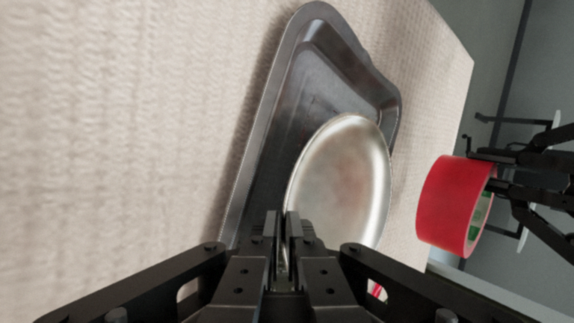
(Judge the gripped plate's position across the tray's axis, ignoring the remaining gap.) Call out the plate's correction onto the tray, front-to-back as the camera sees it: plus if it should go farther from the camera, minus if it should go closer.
+7.5 mm

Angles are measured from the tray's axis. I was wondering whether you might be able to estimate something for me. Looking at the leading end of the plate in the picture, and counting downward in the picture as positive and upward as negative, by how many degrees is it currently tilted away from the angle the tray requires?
+4.9°
